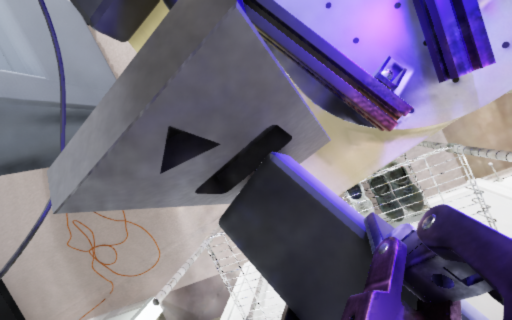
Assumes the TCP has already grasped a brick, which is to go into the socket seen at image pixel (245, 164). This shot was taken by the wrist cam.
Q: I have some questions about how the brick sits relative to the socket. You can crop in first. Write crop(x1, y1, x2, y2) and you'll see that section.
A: crop(160, 40, 440, 320)
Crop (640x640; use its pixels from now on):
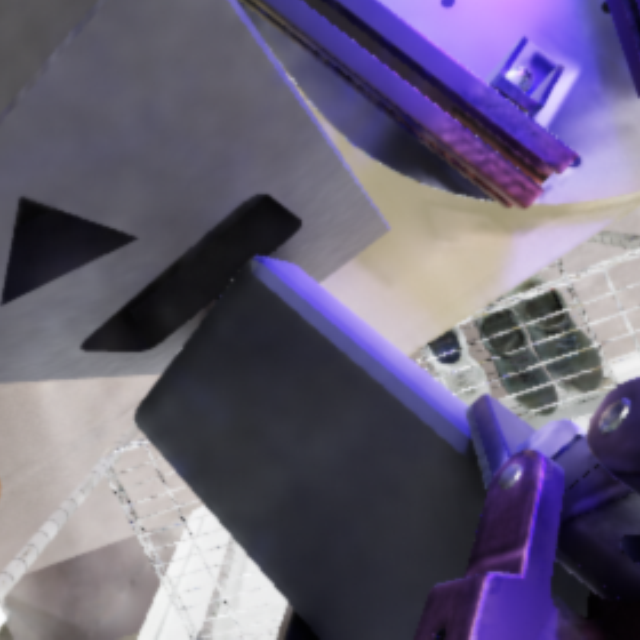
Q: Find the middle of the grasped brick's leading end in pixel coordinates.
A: (208, 333)
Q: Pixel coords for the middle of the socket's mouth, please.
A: (194, 285)
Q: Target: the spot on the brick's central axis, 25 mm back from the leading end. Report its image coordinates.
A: (266, 389)
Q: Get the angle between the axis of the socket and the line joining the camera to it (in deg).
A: 67
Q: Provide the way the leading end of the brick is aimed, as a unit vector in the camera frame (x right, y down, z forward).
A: [-0.69, -0.62, 0.37]
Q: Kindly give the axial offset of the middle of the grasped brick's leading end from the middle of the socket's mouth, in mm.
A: 8
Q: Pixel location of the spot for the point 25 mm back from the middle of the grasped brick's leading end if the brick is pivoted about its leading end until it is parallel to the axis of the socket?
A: (249, 403)
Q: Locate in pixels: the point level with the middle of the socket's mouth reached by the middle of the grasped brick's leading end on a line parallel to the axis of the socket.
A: (195, 312)
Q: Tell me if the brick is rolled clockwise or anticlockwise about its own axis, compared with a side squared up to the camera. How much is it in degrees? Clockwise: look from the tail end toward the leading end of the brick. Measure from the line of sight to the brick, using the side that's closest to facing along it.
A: 21° anticlockwise
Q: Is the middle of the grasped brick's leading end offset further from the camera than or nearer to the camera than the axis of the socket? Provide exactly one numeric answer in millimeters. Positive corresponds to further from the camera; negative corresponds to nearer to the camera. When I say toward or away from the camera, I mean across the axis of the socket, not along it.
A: 19
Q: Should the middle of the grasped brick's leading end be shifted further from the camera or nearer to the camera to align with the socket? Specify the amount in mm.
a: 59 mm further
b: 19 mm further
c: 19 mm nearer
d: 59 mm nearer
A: c
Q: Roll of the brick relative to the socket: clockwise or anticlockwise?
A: Anticlockwise
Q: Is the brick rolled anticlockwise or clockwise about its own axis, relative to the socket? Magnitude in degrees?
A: 3° anticlockwise
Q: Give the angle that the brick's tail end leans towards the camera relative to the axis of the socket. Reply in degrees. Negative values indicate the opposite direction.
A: 0
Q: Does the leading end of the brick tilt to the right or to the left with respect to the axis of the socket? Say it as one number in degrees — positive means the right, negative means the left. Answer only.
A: -15
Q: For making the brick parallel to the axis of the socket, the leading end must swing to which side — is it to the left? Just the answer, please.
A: No
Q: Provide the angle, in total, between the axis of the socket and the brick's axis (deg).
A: 15
